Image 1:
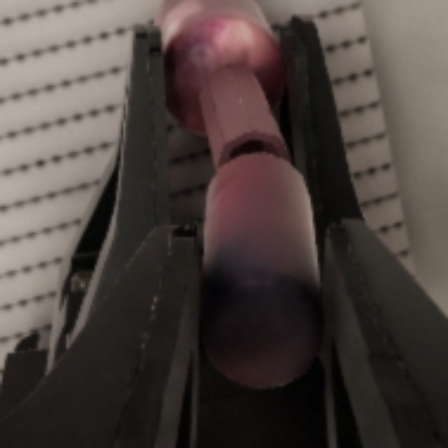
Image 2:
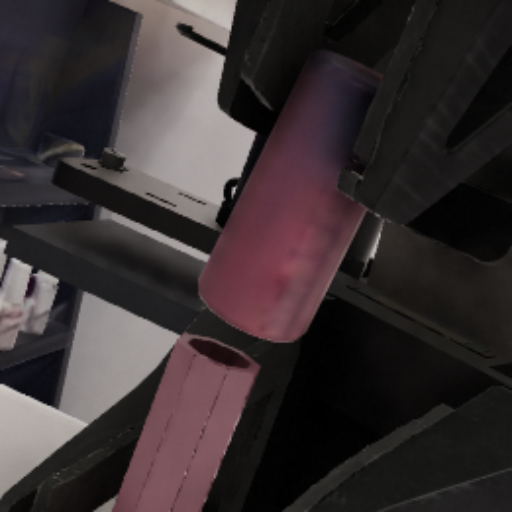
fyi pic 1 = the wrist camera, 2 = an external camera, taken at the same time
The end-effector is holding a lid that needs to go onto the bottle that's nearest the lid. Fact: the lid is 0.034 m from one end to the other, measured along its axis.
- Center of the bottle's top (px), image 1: (254, 165)
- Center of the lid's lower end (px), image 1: (257, 200)
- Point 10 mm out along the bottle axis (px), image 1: (265, 198)
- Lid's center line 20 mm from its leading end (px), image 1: (260, 269)
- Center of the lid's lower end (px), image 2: (249, 311)
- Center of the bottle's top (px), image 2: (219, 352)
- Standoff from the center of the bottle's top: 6.3 mm
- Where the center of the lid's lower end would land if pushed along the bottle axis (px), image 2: (233, 354)
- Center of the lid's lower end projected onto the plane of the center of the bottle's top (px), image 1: (251, 179)
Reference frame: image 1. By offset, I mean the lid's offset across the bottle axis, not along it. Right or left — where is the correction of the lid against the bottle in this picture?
Right
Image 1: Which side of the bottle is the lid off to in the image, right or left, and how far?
Left, 1.2 mm
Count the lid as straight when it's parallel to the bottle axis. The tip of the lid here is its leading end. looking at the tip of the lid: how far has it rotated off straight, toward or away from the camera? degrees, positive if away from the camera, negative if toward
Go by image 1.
+8°
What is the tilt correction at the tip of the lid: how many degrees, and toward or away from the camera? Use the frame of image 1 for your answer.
8° toward the camera
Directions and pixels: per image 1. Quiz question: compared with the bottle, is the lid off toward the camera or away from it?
Away from it
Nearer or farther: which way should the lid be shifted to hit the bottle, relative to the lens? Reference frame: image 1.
Nearer
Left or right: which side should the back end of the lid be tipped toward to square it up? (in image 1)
Right
